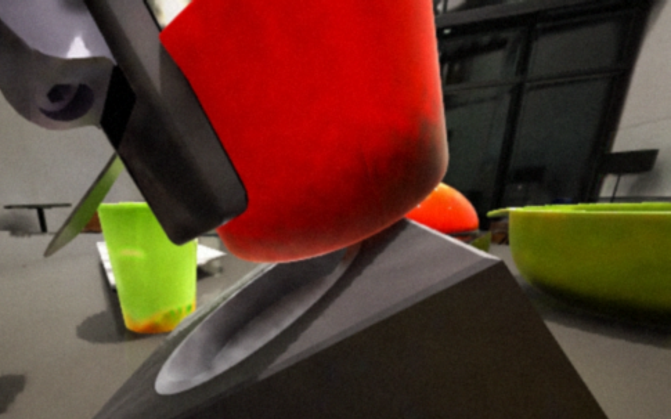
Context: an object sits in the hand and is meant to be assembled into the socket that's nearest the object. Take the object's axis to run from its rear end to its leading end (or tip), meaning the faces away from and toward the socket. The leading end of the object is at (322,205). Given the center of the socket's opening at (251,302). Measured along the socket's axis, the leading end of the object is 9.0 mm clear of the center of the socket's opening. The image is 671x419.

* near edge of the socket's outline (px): (247,347)
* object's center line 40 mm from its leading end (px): (256,31)
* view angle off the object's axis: 68.9 deg
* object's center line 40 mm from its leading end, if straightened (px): (227,74)
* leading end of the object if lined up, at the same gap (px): (230,275)
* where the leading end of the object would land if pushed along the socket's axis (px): (342,233)

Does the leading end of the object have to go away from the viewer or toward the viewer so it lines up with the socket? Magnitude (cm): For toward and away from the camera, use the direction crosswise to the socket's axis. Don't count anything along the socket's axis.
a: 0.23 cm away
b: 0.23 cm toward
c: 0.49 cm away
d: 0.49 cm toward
d

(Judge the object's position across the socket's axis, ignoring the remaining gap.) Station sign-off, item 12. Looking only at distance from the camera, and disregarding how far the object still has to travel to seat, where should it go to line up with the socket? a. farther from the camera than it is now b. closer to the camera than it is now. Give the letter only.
b

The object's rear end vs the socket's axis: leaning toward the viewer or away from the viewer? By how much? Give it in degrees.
toward, 18.7 deg

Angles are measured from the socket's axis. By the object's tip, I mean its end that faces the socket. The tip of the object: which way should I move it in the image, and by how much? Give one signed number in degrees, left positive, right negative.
-9.9°

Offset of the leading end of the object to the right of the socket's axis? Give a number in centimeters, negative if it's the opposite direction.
2.96

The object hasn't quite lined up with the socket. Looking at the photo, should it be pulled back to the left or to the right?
It should be pulled back to the left.
